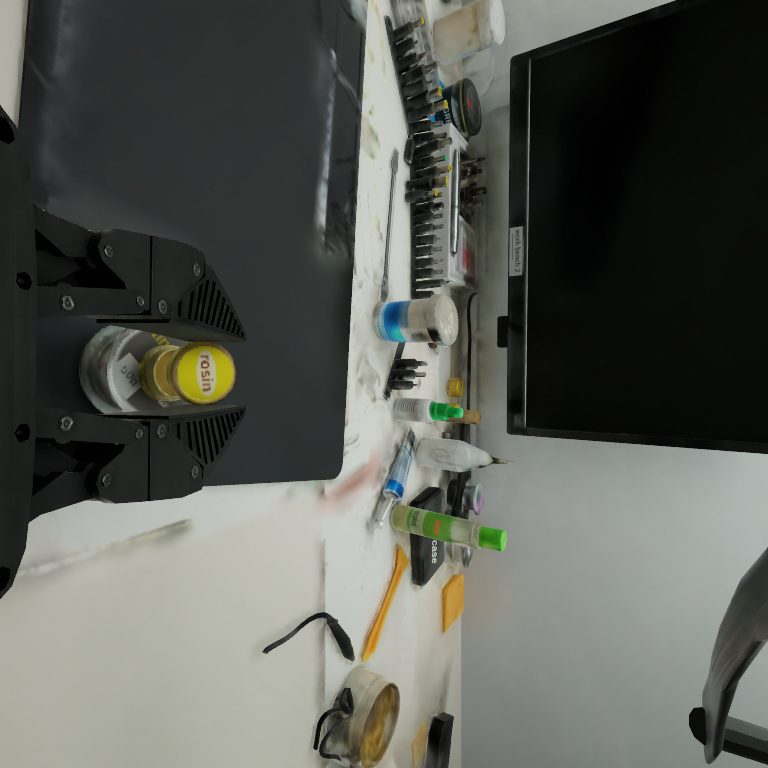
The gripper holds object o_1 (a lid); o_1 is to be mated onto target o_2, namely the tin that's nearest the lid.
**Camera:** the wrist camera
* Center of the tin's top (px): (178, 373)
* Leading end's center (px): (200, 373)
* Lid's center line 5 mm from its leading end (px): (204, 373)
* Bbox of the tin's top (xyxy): [153, 347, 201, 399]
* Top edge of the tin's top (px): (178, 347)
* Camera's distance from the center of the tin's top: 25.0 cm
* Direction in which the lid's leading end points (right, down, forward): [-0.64, -0.01, 0.77]
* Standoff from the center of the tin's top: 27 mm
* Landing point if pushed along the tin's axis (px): (167, 372)
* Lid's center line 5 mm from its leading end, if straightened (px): (207, 373)
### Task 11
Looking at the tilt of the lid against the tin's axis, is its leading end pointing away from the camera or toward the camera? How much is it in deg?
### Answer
18.5° away
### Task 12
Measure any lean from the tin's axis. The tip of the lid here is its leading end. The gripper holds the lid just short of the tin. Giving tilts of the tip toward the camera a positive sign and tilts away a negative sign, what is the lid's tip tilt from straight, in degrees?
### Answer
-18.5°
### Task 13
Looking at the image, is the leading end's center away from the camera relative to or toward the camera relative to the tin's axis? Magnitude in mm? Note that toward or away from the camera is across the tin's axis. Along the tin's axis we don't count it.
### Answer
6 mm toward
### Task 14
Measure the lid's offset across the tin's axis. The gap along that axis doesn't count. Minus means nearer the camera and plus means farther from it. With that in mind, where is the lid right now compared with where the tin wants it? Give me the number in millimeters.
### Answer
-6 mm
